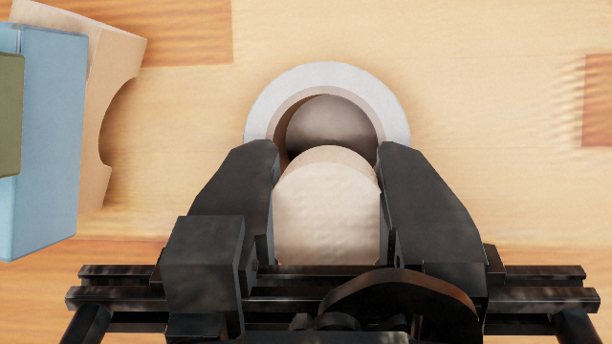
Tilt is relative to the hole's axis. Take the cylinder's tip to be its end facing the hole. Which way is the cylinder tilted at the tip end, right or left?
Left
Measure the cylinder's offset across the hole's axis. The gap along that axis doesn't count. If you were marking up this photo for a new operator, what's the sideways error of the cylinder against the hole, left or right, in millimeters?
Right, 1.8 mm
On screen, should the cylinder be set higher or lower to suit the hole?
higher
